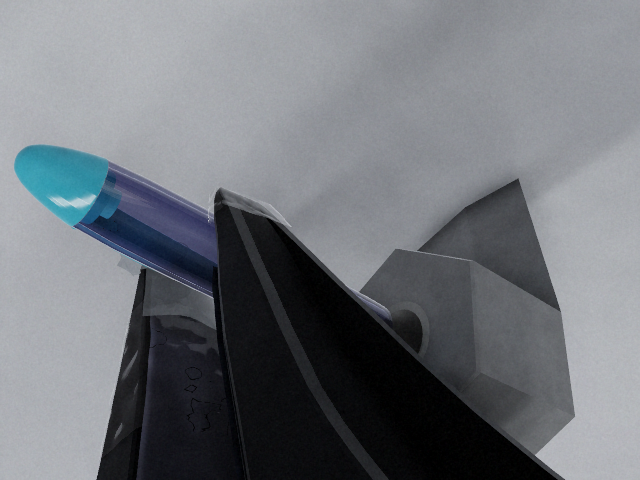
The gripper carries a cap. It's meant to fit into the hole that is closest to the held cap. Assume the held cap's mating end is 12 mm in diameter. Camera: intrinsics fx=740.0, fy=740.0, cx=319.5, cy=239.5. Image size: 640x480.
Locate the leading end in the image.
(368, 335)

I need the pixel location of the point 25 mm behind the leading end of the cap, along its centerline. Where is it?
(261, 280)

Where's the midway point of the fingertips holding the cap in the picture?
(209, 236)

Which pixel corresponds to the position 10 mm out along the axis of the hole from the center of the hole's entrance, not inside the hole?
(355, 324)

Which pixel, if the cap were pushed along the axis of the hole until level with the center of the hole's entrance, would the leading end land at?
(381, 341)

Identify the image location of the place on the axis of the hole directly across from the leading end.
(382, 337)

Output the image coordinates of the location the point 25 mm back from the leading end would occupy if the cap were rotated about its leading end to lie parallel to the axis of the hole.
(258, 285)

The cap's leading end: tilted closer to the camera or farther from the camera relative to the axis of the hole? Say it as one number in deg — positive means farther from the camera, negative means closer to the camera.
0

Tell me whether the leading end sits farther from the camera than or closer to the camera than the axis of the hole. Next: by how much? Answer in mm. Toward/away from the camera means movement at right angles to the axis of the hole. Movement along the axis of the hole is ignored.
3.8 mm farther

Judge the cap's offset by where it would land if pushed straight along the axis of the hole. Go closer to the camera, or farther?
Closer.
